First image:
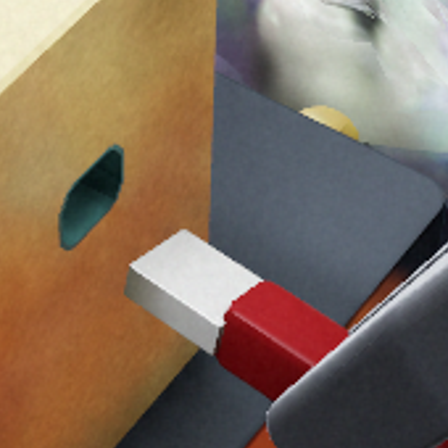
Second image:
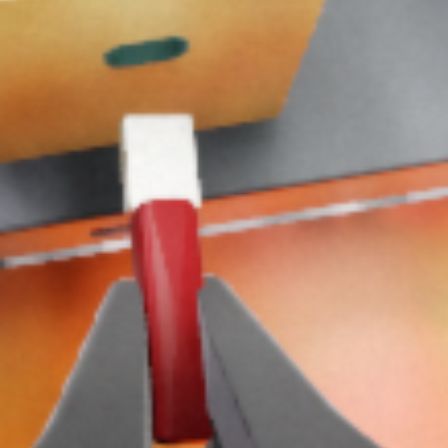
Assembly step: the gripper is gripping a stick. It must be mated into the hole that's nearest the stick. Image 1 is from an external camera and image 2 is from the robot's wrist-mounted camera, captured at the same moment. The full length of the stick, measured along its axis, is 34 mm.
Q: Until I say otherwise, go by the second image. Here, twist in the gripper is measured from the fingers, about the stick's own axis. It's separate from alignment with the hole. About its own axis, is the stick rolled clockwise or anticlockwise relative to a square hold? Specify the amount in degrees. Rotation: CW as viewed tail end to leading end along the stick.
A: 11° clockwise
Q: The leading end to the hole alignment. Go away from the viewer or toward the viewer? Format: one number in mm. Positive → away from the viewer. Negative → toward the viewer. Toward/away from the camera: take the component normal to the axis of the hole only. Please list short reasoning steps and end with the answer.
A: The second image: leading end at (155, 119), hole at (146, 53)
The first image: leading end at (153, 260), hole at (92, 197)
Let g be the gap along the axis, d the offset away from the second image's camera, and s the offset to the right in the second image
s ≈ -0.4 mm
In the second image it looks 7.7 mm out along the axis: 0.95 g + 0.31 d = 7.7
In the first image it looks 2.4 mm across the axis (down is positive): 0.55 d - 0.83 s = 2.4
Solving: g = 6.9 mm, d = 3.8 mm
Answer: -3.8
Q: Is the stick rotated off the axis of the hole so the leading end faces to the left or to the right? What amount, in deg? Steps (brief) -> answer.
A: Leading end at (155, 119)
30 mm back along its center line: (178, 400)
If it were straight, that would be at (205, 397)
The difference has a component of 27.9 px to the left
At about 9.68 px/mm, that's 27.9 / 9.68 = 2.9 mm
Its tail end leans asin(2.9 / 30) = 6° that way, so its leading end points to the right
Answer: 6° right
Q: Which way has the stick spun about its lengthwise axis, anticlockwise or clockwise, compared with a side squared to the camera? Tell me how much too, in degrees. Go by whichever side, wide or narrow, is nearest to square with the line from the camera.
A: Hard to tell from this view: somewhere between 20° clockwise and 8° anticlockwise. I'd look again from closer, or from another side.
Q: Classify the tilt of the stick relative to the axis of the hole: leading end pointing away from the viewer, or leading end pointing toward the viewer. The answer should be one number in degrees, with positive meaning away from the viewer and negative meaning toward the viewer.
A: 0
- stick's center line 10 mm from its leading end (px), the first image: (240, 318)
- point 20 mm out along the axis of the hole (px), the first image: (279, 298)
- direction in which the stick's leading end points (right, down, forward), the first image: [-0.76, -0.47, 0.45]
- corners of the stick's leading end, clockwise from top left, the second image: (123, 115), (192, 114), (184, 122), (118, 123)
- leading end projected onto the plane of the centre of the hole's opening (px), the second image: (144, 63)
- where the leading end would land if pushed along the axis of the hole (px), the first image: (91, 227)
